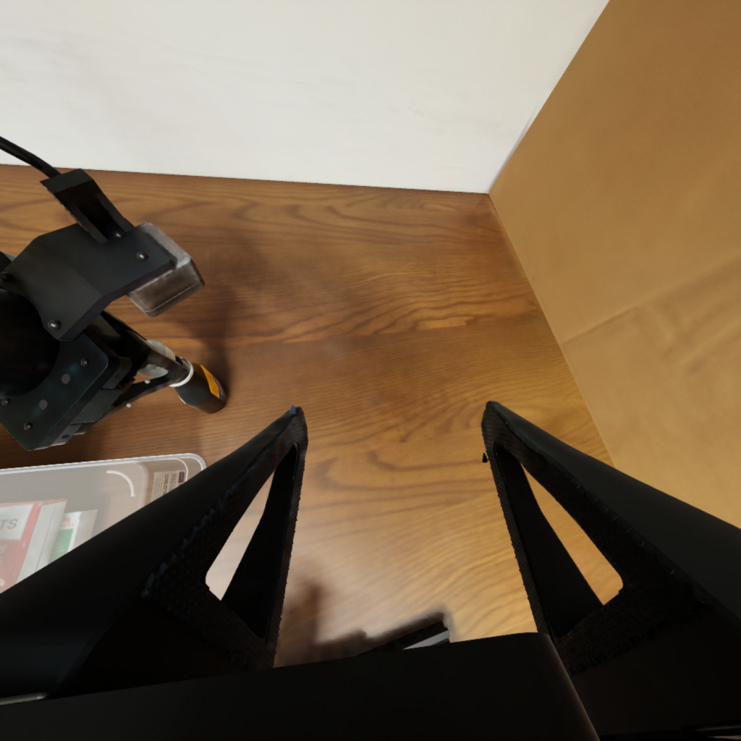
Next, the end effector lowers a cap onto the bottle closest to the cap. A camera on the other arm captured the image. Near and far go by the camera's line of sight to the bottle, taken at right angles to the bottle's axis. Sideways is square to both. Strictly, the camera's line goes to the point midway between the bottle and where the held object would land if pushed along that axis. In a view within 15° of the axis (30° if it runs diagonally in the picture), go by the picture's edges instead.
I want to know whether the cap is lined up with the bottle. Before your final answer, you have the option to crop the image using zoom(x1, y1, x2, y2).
zoom(120, 310, 220, 410)
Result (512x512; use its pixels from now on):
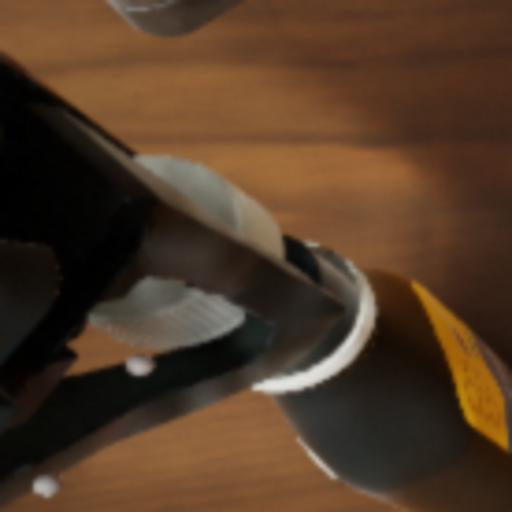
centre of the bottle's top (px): (244, 288)
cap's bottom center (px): (183, 265)
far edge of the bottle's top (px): (188, 252)
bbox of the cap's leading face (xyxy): [79, 186, 284, 349]
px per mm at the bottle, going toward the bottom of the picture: 6.0
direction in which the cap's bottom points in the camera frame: [-0.19, 0.34, 0.92]
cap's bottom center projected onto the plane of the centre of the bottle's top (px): (236, 300)
